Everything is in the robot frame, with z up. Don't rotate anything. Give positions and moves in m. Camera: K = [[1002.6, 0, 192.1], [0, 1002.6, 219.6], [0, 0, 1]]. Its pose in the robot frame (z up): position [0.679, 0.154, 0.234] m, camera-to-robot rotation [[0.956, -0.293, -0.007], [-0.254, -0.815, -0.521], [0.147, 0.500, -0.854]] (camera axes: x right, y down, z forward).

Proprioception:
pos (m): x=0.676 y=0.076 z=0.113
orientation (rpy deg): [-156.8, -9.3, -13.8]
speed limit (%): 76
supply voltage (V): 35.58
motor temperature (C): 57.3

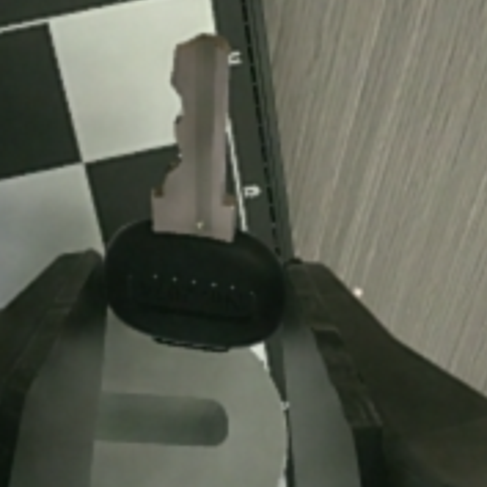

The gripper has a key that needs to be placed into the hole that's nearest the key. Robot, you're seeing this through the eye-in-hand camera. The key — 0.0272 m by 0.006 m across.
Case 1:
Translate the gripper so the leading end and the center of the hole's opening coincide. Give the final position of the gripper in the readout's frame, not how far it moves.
x=0.662 y=0.052 z=0.101
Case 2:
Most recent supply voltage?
35.58 V
